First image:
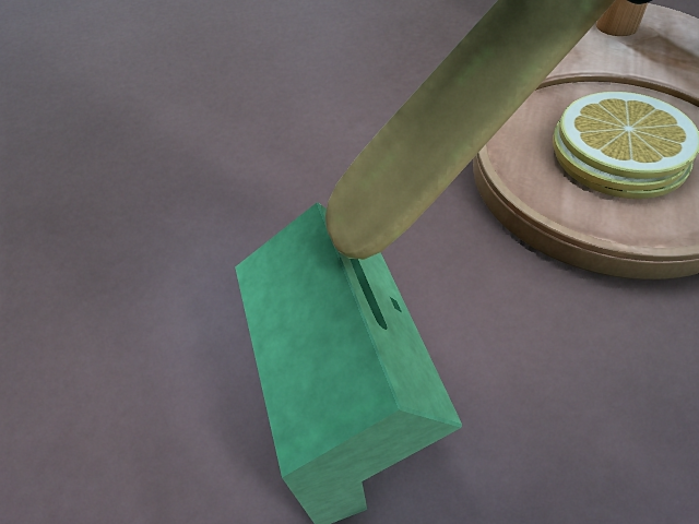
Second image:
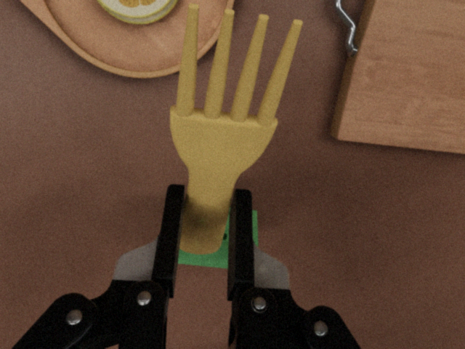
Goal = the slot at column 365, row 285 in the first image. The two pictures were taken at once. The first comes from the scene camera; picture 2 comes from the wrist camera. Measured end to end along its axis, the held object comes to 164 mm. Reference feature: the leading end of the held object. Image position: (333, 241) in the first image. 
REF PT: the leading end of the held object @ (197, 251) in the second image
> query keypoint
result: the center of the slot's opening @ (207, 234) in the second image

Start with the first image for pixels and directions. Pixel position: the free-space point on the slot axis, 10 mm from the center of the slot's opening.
(397, 262)
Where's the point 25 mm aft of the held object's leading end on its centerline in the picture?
(407, 159)
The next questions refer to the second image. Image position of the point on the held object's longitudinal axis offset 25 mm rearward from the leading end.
(200, 239)
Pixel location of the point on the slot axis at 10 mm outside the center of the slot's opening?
(210, 227)
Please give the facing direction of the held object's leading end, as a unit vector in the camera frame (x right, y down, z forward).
[-0.15, 0.46, 0.88]
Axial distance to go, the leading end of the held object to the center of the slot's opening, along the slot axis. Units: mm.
2.2 mm
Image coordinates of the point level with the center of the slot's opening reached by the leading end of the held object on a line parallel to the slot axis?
(197, 253)
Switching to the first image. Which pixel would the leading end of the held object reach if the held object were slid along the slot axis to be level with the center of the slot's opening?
(325, 246)
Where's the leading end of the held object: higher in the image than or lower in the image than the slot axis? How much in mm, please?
higher, 12.9 mm
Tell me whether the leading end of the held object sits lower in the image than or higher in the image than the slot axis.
higher
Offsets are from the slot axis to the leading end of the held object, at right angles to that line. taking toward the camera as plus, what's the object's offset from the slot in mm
+6.9 mm
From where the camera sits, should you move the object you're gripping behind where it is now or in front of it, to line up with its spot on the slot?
Behind
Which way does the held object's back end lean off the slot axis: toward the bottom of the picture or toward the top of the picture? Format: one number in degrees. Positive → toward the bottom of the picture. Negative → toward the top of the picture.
-10
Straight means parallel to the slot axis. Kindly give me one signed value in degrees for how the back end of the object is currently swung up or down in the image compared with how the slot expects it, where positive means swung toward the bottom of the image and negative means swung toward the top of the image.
-10°
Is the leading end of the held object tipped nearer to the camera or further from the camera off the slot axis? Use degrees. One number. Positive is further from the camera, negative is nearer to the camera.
6
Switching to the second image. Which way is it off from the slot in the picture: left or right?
Left
